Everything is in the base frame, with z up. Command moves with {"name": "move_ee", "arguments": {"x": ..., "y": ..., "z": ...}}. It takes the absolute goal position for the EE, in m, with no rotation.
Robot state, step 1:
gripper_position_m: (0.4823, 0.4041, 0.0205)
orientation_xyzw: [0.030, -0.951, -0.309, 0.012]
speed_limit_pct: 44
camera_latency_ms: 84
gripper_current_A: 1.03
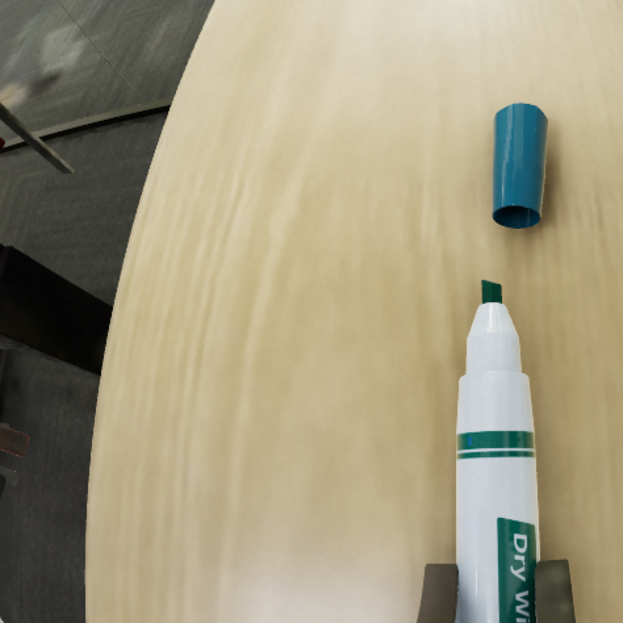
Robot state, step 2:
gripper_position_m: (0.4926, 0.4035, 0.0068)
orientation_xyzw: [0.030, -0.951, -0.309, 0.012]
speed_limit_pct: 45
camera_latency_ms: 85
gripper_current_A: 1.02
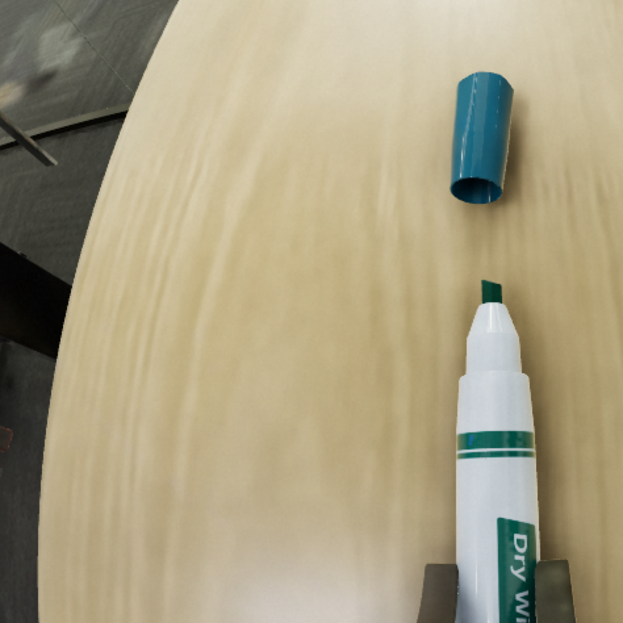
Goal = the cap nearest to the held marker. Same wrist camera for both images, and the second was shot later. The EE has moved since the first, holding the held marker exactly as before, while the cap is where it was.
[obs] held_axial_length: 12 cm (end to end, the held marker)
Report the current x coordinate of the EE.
0.4926
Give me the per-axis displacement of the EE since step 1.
(0.0103, -0.0006, -0.0137)
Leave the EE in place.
{"name": "move_ee", "arguments": {"x": 0.4926, "y": 0.4035, "z": 0.0068}}
